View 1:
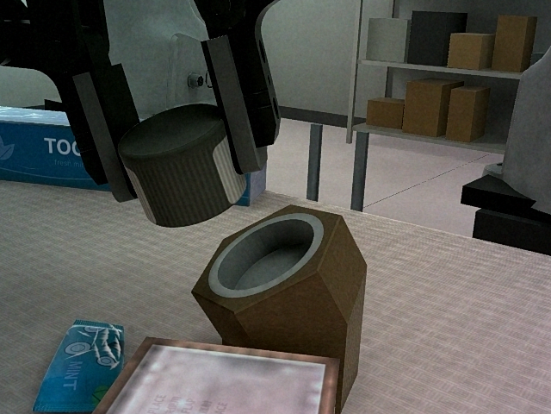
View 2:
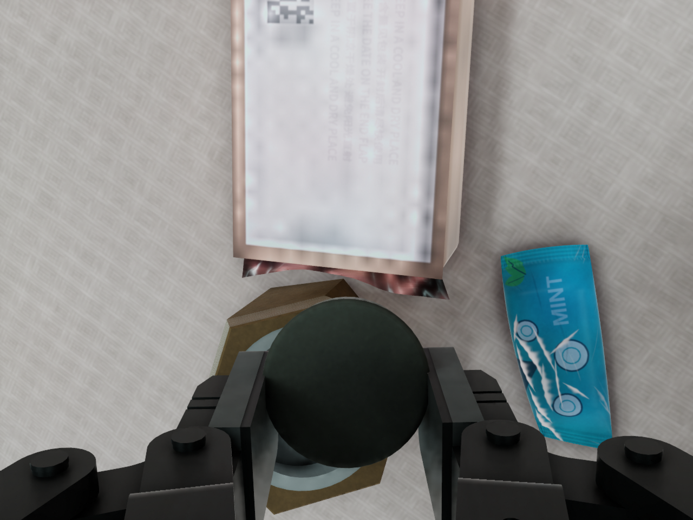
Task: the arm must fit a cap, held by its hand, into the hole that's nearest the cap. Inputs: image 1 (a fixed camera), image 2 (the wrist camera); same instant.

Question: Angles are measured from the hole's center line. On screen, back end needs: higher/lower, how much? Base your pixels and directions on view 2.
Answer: Lower, 2°

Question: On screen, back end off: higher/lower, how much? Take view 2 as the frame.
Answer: Higher, 2°

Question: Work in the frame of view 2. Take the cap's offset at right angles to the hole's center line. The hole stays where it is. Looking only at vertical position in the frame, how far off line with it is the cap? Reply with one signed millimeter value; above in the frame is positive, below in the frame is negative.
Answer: +14.6 mm

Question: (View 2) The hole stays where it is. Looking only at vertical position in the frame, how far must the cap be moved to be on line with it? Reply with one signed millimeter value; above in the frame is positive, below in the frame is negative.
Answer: -14.6 mm

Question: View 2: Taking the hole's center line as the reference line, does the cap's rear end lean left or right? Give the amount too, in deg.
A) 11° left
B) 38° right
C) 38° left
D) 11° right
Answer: A

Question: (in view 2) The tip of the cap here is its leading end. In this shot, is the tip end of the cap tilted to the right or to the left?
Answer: It's tilted to the right.

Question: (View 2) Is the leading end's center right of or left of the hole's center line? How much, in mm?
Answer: 4.0 mm right
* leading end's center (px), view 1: (196, 197)
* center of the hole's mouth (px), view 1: (264, 252)
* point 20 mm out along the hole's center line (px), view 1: (236, 204)
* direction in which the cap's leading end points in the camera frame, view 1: [0.26, 0.82, 0.51]
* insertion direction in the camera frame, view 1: [0.44, 0.79, 0.43]
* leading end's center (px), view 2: (347, 369)
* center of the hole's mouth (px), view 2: (306, 407)
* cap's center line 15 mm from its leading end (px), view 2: (346, 378)
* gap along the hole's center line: 33.6 mm
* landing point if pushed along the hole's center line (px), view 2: (322, 349)
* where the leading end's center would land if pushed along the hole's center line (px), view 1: (249, 283)

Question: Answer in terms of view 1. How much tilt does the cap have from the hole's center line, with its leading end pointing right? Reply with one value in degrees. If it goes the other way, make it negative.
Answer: -10

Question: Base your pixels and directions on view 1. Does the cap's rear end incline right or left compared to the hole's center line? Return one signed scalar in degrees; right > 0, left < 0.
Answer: 10

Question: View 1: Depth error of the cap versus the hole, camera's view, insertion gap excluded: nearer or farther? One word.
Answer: nearer
